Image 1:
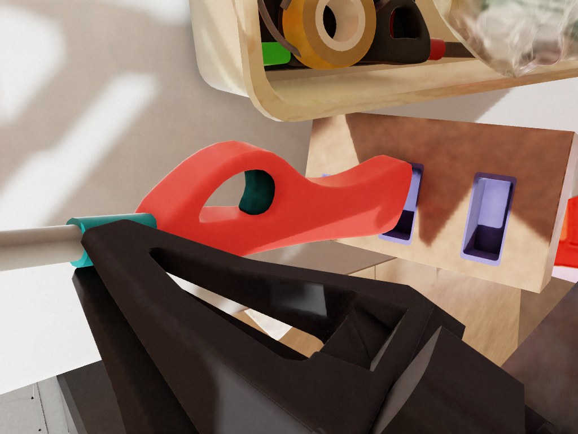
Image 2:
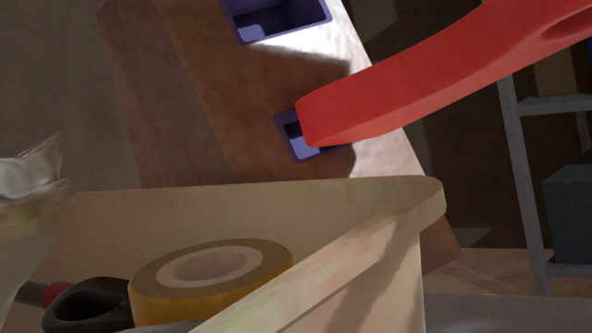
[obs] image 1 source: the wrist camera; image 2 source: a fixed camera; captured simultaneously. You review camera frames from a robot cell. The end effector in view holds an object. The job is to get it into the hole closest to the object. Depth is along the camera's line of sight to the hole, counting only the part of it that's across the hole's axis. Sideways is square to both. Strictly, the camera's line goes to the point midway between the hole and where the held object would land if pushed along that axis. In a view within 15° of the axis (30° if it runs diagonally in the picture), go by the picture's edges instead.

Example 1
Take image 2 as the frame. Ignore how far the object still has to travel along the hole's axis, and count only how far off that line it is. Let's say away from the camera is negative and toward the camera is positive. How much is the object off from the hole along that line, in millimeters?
+4.9 mm
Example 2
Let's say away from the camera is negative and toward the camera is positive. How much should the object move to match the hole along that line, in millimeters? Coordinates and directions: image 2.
-4.9 mm
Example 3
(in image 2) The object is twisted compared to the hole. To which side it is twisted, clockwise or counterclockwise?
Clockwise
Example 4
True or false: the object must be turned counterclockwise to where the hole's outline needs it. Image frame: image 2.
True
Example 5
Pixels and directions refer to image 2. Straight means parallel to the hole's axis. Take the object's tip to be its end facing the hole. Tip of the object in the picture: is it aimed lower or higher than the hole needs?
higher
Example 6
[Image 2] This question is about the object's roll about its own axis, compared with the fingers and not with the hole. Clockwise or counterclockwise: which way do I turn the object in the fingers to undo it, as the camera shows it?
clockwise
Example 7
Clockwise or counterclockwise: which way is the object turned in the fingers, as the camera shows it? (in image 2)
counterclockwise
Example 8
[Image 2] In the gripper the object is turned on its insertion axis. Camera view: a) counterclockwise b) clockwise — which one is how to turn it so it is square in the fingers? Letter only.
b
